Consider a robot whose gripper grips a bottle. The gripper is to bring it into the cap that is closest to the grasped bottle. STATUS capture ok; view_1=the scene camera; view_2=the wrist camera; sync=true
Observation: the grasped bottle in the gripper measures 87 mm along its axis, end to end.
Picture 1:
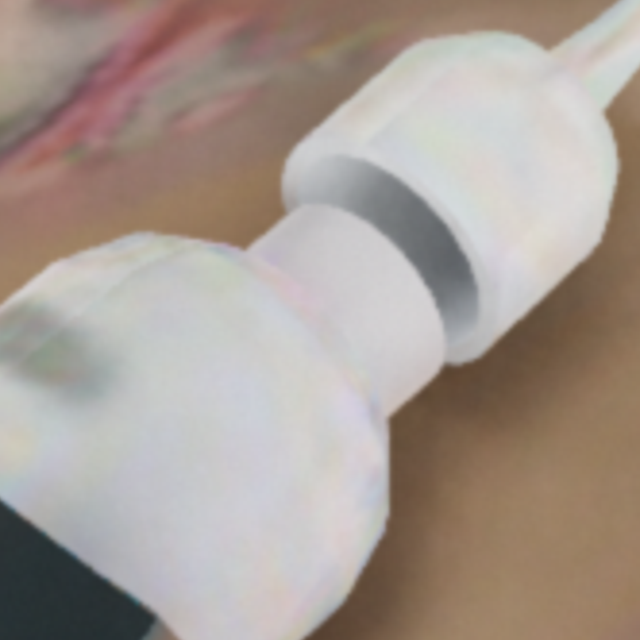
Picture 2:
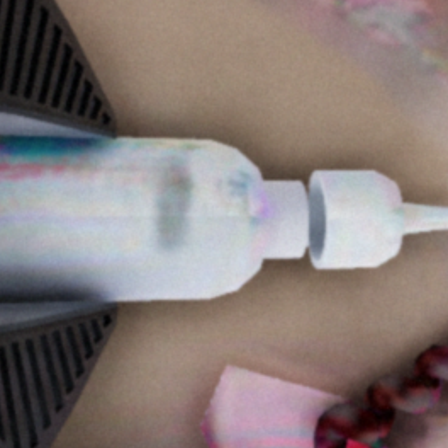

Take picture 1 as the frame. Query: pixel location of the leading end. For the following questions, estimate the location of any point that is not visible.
[361, 295]

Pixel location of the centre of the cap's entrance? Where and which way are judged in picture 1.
[387, 252]

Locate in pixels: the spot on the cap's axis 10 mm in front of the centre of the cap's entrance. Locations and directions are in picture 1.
[294, 337]

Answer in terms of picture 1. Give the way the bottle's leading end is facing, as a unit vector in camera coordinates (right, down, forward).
[0.72, -0.61, 0.33]

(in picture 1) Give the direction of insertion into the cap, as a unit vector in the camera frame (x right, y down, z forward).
[0.70, -0.64, 0.31]

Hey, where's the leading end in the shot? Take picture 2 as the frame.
[299, 219]

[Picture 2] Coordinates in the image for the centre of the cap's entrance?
[316, 219]

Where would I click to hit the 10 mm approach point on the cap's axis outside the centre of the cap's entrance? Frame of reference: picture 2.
[266, 220]

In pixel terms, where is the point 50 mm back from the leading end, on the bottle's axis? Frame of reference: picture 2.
[35, 219]

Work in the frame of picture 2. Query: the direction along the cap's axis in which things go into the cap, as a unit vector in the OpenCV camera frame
[0.94, -0.03, 0.34]

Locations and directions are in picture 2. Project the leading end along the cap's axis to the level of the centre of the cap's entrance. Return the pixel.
[314, 219]

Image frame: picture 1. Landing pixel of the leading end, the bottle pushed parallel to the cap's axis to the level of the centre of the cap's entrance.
[390, 269]

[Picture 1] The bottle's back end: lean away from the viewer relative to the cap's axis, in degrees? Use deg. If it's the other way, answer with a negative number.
-1

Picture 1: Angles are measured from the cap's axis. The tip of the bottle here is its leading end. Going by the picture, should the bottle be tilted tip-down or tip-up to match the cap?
tip-up

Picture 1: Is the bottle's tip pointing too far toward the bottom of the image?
Yes

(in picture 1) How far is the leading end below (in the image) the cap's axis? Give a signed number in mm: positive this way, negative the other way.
1.0

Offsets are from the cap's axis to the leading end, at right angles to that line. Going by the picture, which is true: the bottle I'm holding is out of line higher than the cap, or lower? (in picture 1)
lower

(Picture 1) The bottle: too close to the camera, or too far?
Too far

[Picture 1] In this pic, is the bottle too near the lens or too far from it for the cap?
Too far
